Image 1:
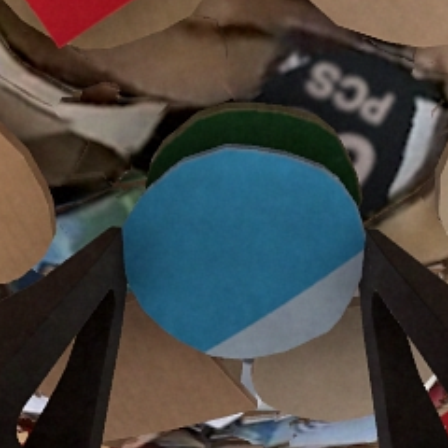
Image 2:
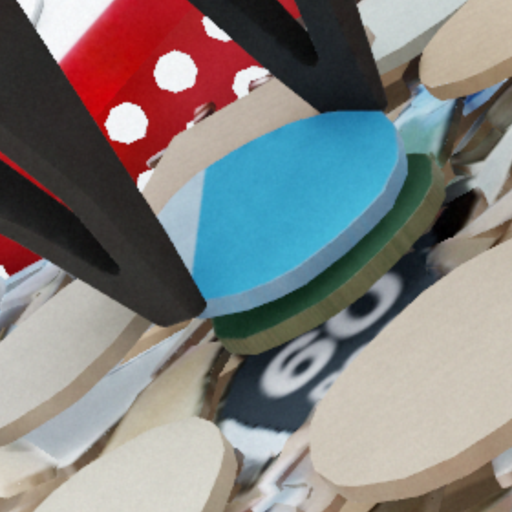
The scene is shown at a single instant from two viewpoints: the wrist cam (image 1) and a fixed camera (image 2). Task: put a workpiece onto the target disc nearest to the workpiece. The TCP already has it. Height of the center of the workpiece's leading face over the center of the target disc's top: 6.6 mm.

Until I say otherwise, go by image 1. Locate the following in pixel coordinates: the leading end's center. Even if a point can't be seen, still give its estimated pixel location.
[243, 256]
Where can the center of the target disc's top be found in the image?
[253, 209]
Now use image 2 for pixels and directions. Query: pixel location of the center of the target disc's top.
[317, 245]
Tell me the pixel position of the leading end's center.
[275, 217]
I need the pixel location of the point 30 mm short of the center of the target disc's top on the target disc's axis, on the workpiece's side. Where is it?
[218, 121]
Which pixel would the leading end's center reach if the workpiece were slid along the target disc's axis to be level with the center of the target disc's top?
[296, 243]
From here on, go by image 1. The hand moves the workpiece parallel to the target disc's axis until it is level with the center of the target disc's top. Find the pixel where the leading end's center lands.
[243, 240]
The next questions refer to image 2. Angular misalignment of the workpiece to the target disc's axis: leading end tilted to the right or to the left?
left
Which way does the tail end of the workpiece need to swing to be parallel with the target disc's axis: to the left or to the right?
left
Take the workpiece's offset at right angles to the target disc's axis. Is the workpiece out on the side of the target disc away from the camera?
Yes
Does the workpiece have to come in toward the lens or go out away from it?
in
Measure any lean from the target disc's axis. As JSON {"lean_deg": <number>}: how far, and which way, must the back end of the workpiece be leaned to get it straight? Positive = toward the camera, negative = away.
{"lean_deg": -10}
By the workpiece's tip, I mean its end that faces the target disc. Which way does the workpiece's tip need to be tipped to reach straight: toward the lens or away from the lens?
Toward the lens, by 10°.
